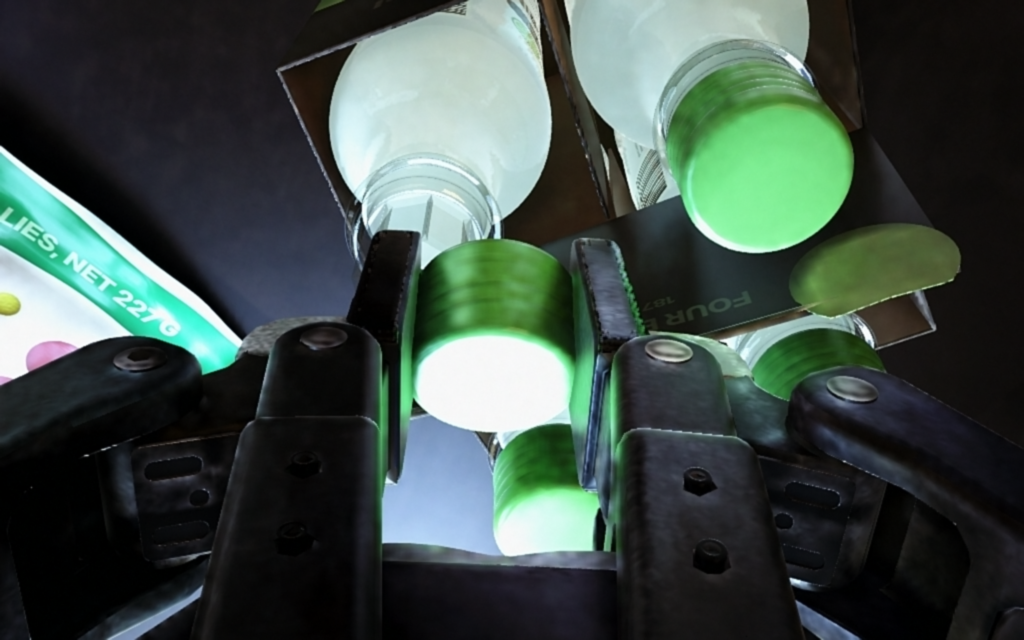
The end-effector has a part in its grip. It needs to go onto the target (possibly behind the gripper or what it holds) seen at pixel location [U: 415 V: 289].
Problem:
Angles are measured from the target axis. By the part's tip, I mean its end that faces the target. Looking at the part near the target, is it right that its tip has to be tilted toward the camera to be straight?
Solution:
No
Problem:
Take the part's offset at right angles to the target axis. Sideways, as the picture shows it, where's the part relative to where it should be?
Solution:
Too far right
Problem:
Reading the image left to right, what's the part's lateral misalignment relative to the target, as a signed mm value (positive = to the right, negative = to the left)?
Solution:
+13 mm
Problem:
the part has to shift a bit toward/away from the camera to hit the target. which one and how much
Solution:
away, 3 mm
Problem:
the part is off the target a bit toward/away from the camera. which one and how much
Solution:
toward, 3 mm
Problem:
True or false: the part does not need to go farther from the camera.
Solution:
False
